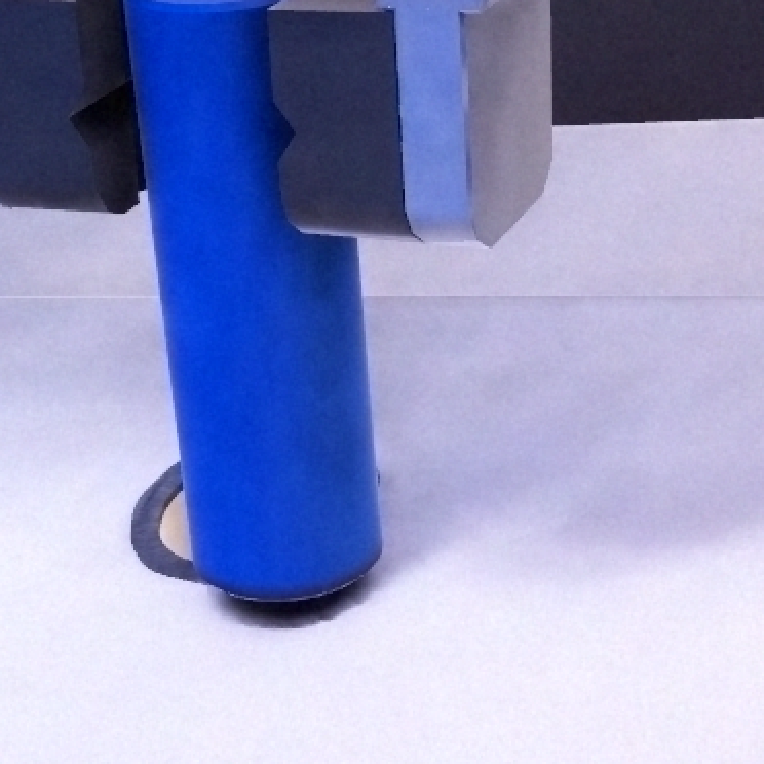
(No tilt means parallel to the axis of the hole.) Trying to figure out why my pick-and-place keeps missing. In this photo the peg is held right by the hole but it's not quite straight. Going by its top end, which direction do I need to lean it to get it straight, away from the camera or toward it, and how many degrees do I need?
Toward the camera, 5°

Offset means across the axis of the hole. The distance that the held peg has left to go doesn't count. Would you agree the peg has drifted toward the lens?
Yes

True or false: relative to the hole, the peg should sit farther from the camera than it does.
True

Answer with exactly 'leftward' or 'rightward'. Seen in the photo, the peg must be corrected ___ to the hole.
leftward

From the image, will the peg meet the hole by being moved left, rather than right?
Yes

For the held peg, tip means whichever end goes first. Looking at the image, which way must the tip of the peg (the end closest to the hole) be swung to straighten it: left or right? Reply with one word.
right

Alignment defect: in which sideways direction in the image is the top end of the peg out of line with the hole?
Right

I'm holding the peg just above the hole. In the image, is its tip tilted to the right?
No
